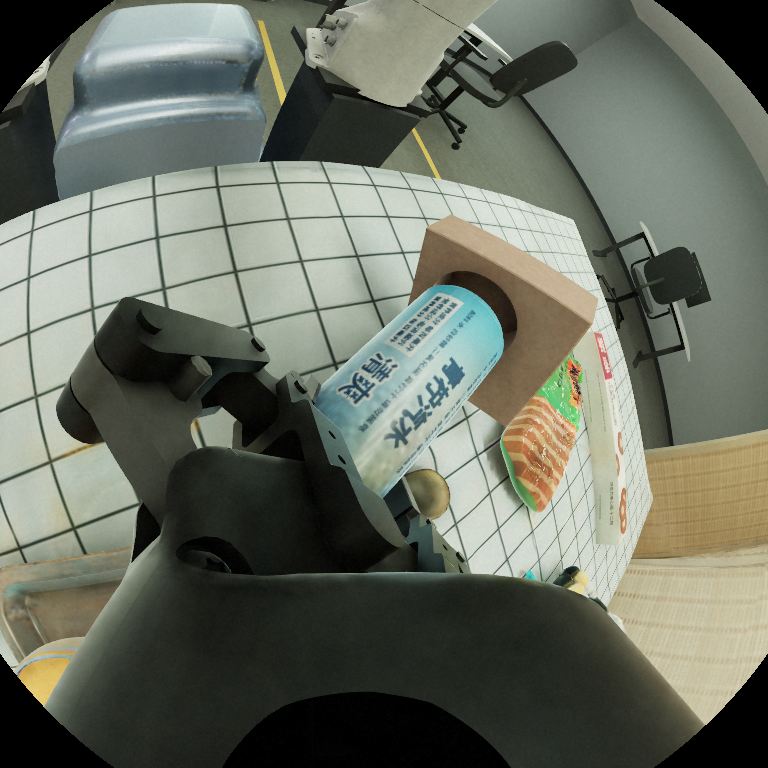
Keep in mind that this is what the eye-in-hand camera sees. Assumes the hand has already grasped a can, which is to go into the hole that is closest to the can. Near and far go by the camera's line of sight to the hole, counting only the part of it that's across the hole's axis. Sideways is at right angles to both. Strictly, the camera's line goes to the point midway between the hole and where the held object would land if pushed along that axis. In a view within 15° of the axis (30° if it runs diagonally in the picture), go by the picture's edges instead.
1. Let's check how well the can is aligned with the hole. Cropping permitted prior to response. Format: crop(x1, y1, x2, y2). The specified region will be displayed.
crop(340, 190, 610, 460)
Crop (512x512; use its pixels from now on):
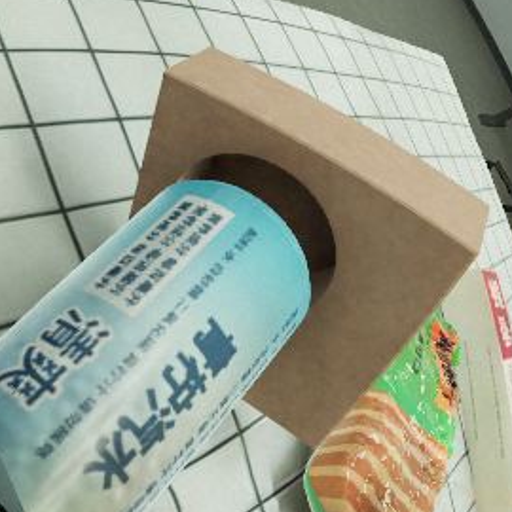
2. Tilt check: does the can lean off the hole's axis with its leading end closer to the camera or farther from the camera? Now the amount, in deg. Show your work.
Leading end at (237, 250)
50 mm back along its center line: (126, 368)
If it were straight, that would be at (143, 356)
The difference has a component of 24.0 px farther from the camera
At about 2.37 px/mm, that's 24.0 / 2.37 = 10.1 mm
Its rear end leans asin(10.1 / 50) = 12° that way, so its leading end points closer to the camera
Final answer: Closer, 12°
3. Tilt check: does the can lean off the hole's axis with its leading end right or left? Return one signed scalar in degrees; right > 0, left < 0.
1
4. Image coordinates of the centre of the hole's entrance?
(248, 239)
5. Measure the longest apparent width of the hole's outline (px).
185 px
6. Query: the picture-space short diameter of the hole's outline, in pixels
140 px
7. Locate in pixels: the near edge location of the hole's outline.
(299, 181)
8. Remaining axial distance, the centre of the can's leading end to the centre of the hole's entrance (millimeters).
7.9 mm
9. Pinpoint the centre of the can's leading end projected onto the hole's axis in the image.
(237, 252)
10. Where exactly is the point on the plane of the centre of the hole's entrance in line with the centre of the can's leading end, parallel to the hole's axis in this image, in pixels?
(249, 237)
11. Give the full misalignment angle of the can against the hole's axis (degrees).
12°
